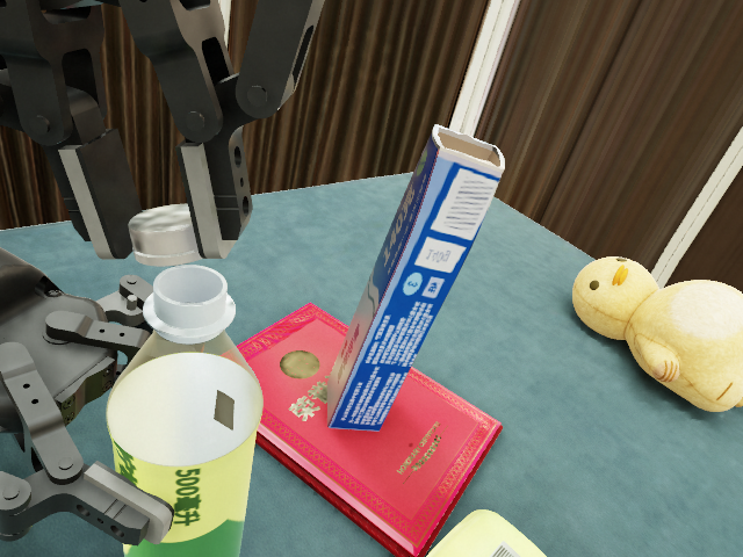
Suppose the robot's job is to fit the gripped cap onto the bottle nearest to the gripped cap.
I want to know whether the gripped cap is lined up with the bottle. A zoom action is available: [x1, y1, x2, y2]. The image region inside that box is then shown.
[80, 180, 250, 350]
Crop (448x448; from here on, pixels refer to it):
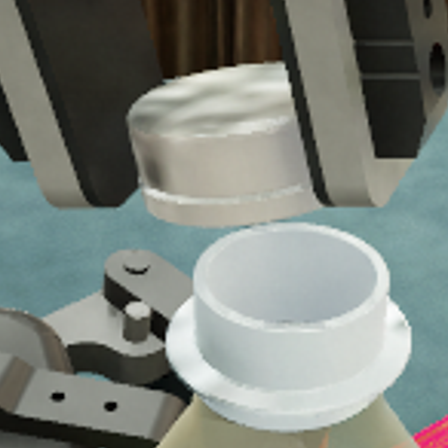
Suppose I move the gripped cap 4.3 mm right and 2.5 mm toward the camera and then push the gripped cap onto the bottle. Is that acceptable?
Not yet. Swing the gripped cap's top 12 degrees right and 12 degrees toward the camera, pivoting on its lower end. Then make that move, and push it straight on.
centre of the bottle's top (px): (293, 272)
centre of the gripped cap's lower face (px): (260, 183)
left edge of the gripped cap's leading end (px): (145, 200)
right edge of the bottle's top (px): (389, 274)
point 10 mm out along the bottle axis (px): (295, 211)
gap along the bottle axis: 12.6 mm
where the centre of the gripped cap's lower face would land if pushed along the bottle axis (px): (259, 261)
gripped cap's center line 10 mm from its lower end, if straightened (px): (261, 117)
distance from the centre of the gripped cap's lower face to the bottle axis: 5.0 mm
